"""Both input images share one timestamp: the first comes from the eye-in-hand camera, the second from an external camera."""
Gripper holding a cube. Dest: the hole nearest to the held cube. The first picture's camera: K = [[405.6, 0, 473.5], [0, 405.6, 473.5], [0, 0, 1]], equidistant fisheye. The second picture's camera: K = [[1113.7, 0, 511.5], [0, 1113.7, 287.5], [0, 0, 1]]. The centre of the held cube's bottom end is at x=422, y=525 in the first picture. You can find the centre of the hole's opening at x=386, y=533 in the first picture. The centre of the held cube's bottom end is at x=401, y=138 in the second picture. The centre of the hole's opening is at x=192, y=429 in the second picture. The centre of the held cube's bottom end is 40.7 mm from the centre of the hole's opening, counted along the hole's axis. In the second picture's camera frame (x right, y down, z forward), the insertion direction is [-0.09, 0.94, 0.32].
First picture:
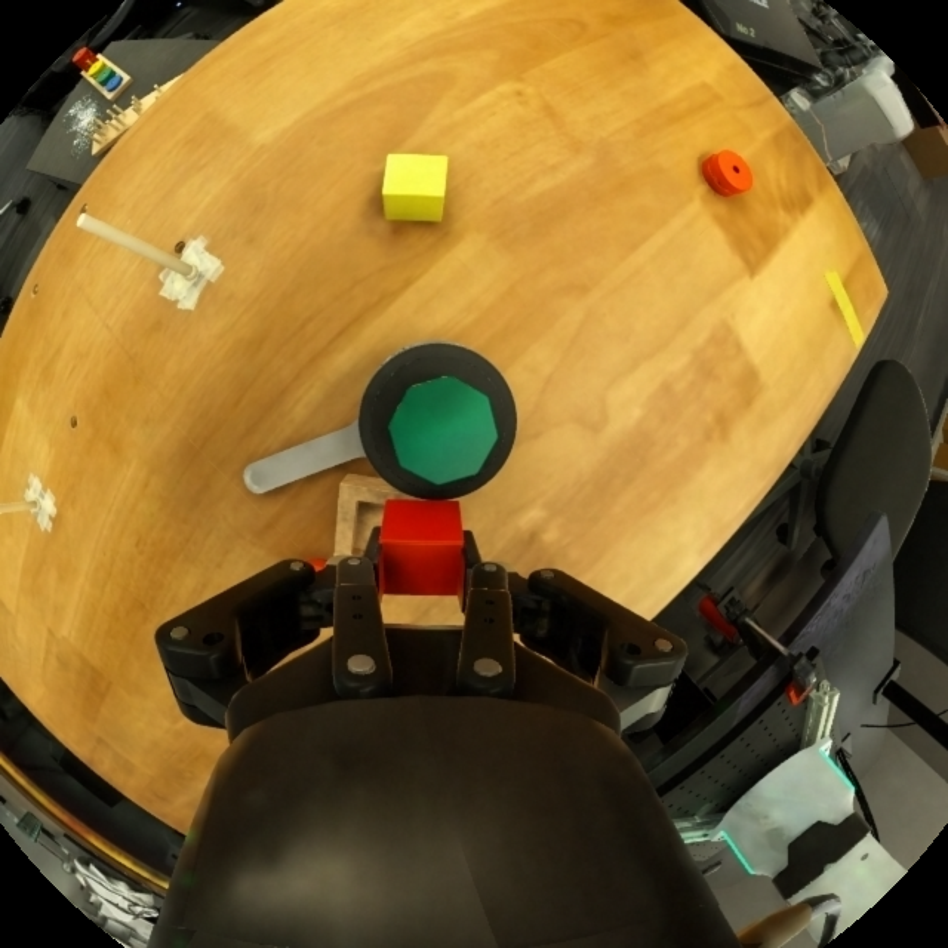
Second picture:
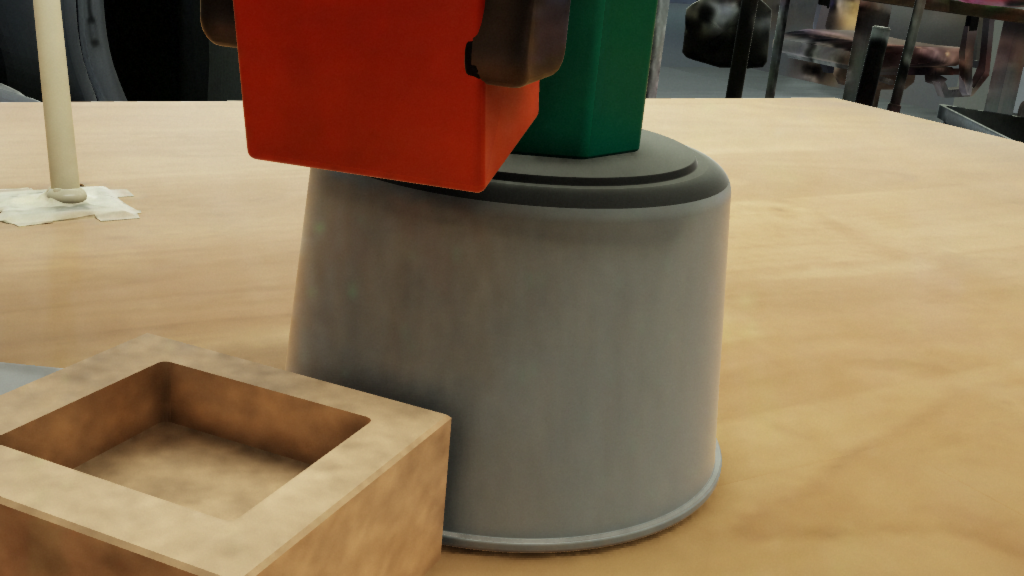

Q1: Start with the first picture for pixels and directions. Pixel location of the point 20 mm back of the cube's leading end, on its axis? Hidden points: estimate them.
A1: x=422, y=551

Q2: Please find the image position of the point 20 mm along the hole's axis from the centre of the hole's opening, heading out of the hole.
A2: x=383, y=547

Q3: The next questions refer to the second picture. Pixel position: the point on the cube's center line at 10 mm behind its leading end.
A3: x=399, y=70

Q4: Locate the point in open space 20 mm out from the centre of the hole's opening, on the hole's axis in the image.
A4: x=192, y=294

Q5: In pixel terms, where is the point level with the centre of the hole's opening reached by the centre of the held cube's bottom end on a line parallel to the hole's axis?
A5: x=385, y=402

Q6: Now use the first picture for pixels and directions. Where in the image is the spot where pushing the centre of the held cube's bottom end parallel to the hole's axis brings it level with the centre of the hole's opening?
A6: x=422, y=499

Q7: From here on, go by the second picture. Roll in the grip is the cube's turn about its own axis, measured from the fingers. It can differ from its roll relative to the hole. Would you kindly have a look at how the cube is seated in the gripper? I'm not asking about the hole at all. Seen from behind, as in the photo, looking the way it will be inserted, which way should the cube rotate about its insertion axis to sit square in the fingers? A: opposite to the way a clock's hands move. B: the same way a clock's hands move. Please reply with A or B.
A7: B

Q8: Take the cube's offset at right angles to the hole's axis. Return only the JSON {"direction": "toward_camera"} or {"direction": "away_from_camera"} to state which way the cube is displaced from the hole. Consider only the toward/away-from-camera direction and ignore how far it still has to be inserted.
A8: {"direction": "away_from_camera"}

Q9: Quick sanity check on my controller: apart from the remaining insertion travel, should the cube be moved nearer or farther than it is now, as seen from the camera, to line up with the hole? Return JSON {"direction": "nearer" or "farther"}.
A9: {"direction": "nearer"}

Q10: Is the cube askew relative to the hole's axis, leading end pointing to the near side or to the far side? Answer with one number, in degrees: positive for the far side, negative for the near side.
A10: 11.4

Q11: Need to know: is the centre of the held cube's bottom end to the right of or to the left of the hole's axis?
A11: Right

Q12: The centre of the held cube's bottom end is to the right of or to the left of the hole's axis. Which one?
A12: Right

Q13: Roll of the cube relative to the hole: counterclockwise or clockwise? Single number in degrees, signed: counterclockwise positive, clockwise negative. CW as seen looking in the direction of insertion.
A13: 7.7

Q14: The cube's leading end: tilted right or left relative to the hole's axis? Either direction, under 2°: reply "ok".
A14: Right

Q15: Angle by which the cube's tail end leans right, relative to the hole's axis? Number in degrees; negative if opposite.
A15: -5.6

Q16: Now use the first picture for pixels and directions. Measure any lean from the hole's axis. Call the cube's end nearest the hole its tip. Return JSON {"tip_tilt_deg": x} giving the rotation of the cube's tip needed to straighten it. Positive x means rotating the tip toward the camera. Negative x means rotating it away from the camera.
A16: {"tip_tilt_deg": -12.5}

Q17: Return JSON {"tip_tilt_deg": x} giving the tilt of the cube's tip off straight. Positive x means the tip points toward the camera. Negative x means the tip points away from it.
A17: {"tip_tilt_deg": 12.5}
